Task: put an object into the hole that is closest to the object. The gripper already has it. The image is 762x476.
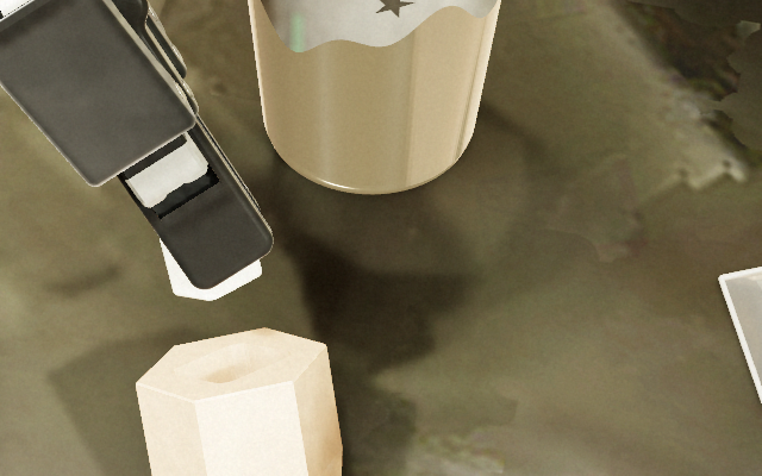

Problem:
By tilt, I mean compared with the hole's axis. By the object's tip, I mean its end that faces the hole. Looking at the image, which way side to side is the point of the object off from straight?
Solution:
Right
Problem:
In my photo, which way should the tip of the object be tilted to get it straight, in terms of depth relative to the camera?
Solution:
Toward the camera
